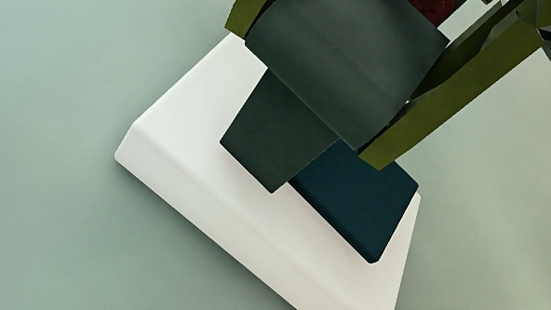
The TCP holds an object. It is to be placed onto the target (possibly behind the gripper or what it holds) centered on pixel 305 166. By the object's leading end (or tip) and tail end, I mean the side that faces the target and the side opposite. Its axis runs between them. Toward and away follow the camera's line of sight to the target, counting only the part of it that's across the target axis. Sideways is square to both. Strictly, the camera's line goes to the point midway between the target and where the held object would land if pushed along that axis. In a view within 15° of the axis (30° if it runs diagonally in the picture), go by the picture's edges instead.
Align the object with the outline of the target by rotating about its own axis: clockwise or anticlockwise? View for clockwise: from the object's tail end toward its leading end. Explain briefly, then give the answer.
Across its leading end, its midline runs from [265, 99] to [392, 224]
Matched to the target, that would run from [258, 106] to [396, 215]
So it's rolled about 9° clockwise
Answer: anticlockwise

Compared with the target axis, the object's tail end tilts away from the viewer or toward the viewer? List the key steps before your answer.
If it were straight, the object would be seen about 48° from end-on
It's seen about 44° from end-on
Its tail end leans 48 - 44 = 4° toward the viewer, so its leading end points away from the viewer
Answer: toward

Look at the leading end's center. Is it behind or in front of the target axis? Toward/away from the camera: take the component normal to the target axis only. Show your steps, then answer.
Leading end at [328, 161], target at [305, 166]
Gap along the axis ≈ 6.6 mm
Pushed straight on, it lands at [316, 168]
Its miss has a component of 8.1 px away from the viewer
Scale that way ≈ 1.93 px/mm
Offset = 8.1 / 1.93 = 4.2 mm
Answer: behind

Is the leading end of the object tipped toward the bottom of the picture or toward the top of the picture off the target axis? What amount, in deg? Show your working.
Leading end at [328, 161]
10 mm back along its center line: [345, 148]
If it were straight, that would be at [347, 149]
The difference has a component of 1.8 px toward the top of the picture
At about 3.04 px/mm, that's 1.8 / 3.04 = 0.6 mm
Its tail end leans asin(0.6 / 10) = 3° that way, so its leading end points toward the bottom of the picture
Answer: 3 degrees down

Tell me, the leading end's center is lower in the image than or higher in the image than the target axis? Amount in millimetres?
2.9 mm lower
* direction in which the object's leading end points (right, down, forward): [-0.41, 0.46, 0.78]
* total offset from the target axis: 5.1 mm
